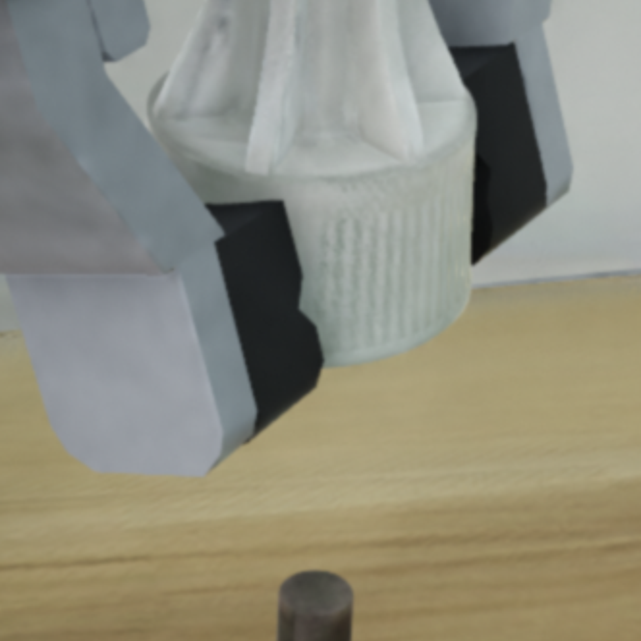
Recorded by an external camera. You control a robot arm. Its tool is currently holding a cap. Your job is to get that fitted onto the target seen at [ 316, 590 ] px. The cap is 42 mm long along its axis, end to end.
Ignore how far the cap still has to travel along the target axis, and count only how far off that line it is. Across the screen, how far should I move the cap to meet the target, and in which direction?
2.3 mm to the right

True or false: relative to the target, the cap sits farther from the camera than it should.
True

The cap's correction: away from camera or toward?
Toward the camera.
